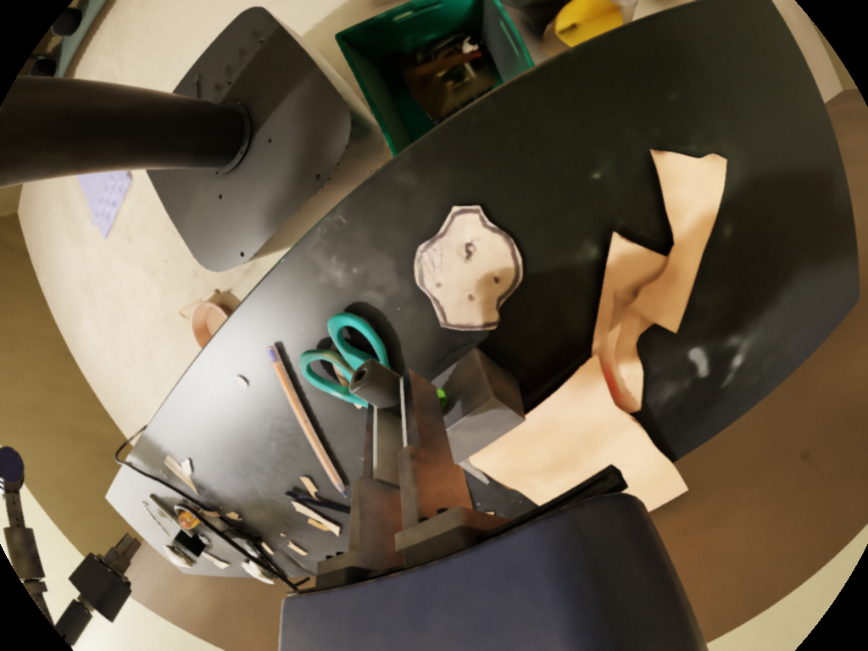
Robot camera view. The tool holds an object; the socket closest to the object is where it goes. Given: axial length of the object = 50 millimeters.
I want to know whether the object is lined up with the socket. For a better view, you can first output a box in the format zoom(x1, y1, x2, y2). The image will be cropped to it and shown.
zoom(320, 300, 490, 470)
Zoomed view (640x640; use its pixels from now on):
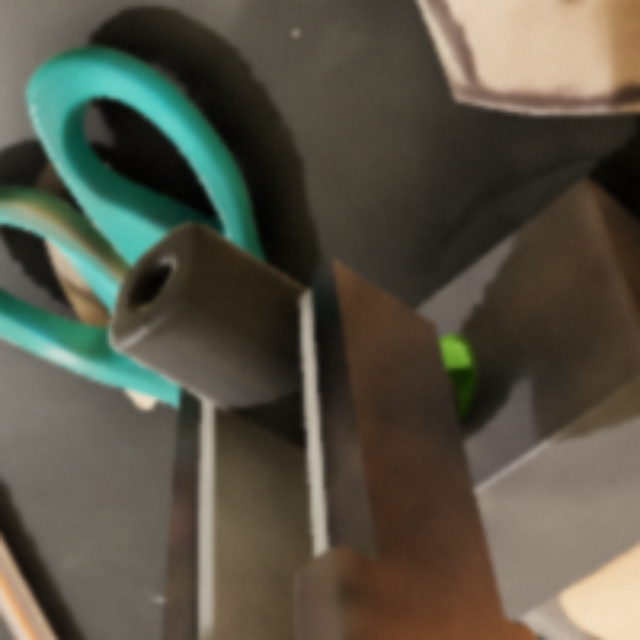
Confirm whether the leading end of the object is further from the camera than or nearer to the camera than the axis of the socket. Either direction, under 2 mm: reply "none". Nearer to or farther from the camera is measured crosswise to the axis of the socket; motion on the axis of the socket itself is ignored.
nearer
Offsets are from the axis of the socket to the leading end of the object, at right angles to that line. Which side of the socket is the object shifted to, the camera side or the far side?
The camera side, 7.2 mm.
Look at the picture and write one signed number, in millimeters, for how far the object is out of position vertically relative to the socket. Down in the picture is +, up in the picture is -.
+5.0 mm
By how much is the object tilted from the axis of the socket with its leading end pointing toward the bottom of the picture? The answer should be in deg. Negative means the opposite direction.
-1
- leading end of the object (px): x=412, y=433
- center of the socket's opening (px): x=422, y=400
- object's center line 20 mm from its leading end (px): x=315, y=376
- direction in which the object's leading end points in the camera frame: [0.67, 0.54, 0.51]
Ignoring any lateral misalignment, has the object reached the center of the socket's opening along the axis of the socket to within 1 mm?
no
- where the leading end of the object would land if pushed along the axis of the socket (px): x=430, y=443
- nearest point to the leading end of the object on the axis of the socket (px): x=405, y=390
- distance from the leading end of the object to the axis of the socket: 8.8 mm
